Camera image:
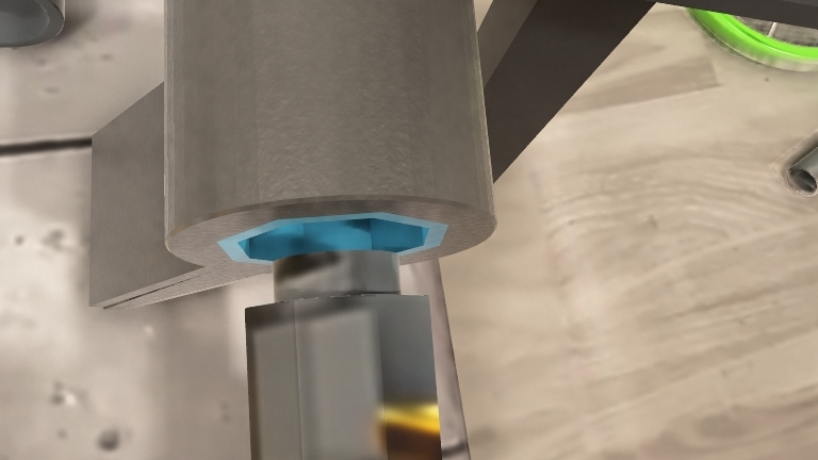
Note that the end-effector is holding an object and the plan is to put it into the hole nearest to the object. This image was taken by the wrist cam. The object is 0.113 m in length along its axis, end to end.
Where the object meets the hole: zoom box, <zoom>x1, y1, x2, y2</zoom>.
<zoom>220, 100, 580, 460</zoom>
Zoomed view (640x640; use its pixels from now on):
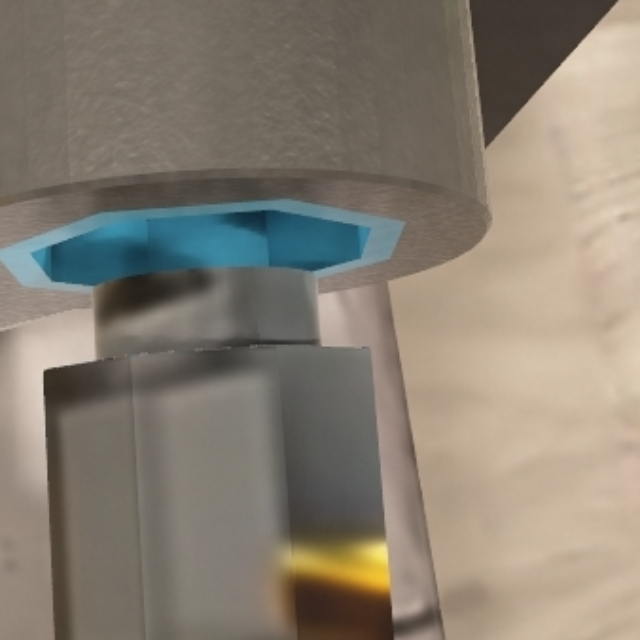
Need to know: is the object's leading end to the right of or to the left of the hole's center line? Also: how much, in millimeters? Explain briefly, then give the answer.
Leading end at x=204, y=281, hole at x=203, y=255
Gap along the axis ≈ 2.6 mm
Pushed straight in, it lands at x=203, y=256
Its miss has a component of 0.7 px left
Scale that way ≈ 10.42 px/mm
Offset = 0.7 / 10.42 = 0.1 mm
=> Left, 0.1 mm
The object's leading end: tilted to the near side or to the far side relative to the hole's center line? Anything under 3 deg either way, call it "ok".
Near side
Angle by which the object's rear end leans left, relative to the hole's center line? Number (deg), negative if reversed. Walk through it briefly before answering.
Leading end at x=204, y=281
30 mm back along its center line: x=224, y=602
If it were straight, that would be at x=222, y=605
The difference has a component of 1.4 px right
At about 10.94 px/mm, that's 1.4 / 10.94 = 0.1 mm
Its rear end leans asin(0.1 / 30) = 0° that way
=> 0
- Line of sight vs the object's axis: 83 deg
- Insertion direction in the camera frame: [-0.08, -0.97, 0.23]
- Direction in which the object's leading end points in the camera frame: [-0.07, -0.99, 0.15]
